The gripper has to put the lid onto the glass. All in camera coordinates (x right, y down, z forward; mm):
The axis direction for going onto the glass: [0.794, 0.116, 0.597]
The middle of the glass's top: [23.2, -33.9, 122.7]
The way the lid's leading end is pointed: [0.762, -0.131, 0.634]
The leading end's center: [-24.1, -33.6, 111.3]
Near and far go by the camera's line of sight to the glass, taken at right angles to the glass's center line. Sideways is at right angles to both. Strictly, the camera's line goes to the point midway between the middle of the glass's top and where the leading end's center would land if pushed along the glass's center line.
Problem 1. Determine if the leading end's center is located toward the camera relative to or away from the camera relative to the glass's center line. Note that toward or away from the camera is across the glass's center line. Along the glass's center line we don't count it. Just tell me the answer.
Away

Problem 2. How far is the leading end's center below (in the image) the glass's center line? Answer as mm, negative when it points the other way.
13

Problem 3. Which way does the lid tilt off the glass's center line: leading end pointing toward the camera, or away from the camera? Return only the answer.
Away

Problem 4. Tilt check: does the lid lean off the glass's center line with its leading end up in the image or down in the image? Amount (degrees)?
Up, 12°
